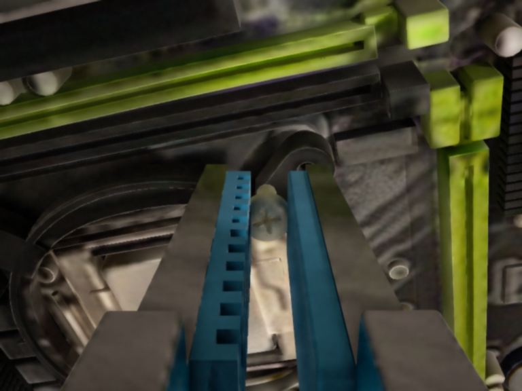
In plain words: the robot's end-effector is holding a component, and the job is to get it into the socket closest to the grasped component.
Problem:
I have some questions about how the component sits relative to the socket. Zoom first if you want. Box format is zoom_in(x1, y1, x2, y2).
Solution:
zoom_in(210, 140, 360, 290)
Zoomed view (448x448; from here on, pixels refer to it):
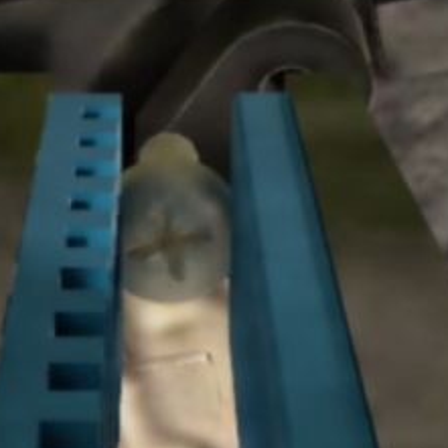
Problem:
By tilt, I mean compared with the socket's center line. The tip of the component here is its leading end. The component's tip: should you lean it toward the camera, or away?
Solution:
toward
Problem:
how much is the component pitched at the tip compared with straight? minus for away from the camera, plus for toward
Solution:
-16°
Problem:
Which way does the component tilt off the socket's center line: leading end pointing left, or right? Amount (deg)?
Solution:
left, 1°
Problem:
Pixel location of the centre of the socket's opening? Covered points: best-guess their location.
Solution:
(290, 95)
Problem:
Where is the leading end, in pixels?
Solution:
(168, 159)
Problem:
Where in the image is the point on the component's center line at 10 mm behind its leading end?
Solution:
(168, 211)
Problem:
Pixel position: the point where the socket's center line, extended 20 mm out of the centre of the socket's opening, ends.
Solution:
(315, 270)
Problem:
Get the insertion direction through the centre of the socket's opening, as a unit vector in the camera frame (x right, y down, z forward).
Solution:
[0.00, -0.56, 0.83]
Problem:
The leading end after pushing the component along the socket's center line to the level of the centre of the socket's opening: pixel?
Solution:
(167, 96)
